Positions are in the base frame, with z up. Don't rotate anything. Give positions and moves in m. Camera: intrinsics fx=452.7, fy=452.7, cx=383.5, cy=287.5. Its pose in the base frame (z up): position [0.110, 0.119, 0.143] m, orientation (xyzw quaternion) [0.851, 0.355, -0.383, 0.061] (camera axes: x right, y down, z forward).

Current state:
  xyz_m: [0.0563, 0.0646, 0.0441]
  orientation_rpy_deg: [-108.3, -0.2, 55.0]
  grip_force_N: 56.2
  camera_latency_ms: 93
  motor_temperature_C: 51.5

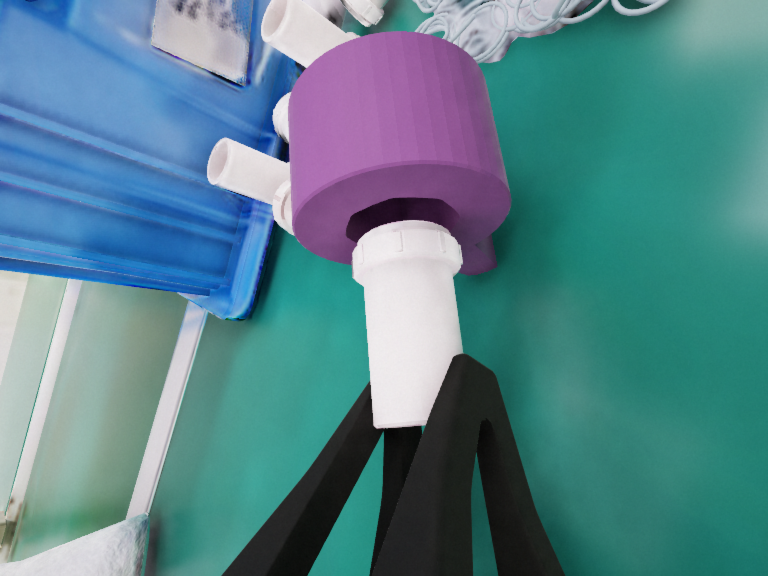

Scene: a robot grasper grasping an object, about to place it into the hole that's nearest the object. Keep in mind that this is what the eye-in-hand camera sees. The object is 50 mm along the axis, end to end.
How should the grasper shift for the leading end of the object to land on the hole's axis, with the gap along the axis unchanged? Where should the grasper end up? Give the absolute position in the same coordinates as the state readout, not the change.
[0.0580, 0.0673, 0.0481]
